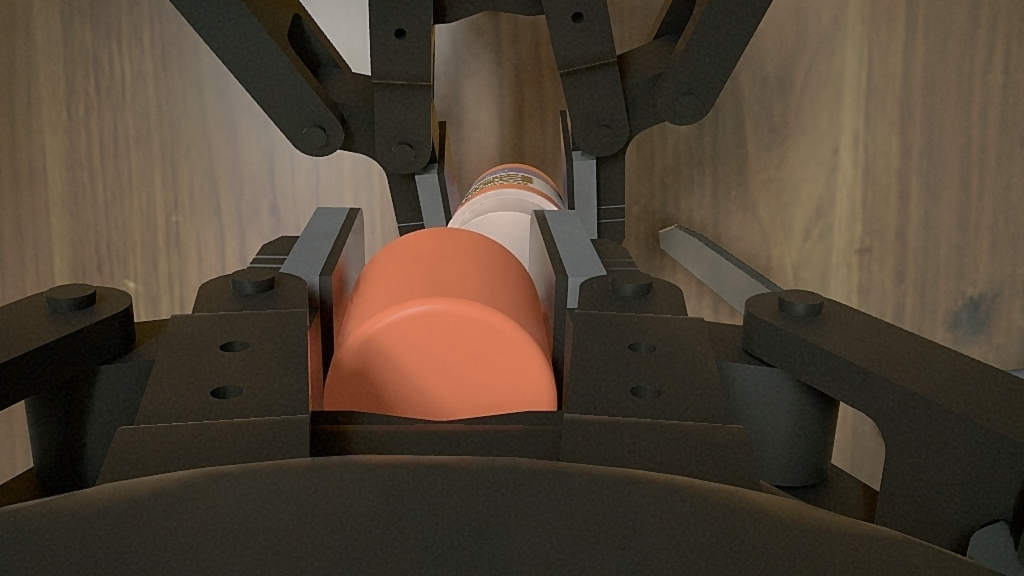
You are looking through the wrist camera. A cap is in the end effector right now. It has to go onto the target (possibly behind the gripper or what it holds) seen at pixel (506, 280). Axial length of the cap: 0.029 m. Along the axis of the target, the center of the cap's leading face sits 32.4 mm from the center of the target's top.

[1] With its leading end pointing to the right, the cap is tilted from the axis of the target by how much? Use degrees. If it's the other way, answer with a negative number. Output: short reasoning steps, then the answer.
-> Leading end at (445, 319)
20 mm back along its center line: (442, 379)
If it were straight, that would be at (431, 355)
The difference has a component of 10.3 px to the right
At about 8.27 px/mm, that's 10.3 / 8.27 = 1.2 mm
Its tail end leans asin(1.2 / 20) = 3° that way, so its leading end points to the left
So: -3

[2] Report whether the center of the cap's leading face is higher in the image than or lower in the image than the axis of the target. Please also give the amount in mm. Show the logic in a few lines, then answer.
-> Leading end at (445, 319), target at (506, 280)
Gap along the axis ≈ 32.4 mm
Pushed straight on, it lands at (460, 278)
Its miss has a component of 1.8 px toward the top of the picture
Scale that way ≈ 5.7 px/mm
Offset = 1.8 / 5.7 = 0.3 mm
So: higher, 0.3 mm

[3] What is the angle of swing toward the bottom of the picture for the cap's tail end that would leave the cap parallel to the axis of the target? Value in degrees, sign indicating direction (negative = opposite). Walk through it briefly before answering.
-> Leading end at (445, 319)
20 mm back along its center line: (442, 379)
If it were straight, that would be at (431, 355)
The difference has a component of 23.9 px toward the bottom of the picture
At about 8.0 px/mm, that's 23.9 / 8.0 = 3.0 mm
Its tail end leans asin(3.0 / 20) = 9° that way, so its leading end points toward the top of the picture
So: -9
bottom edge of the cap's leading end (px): (446, 406)
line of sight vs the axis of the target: 10 degrees
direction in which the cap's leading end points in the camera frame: [-0.05, -0.33, 0.94]
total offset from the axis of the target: 7.9 mm
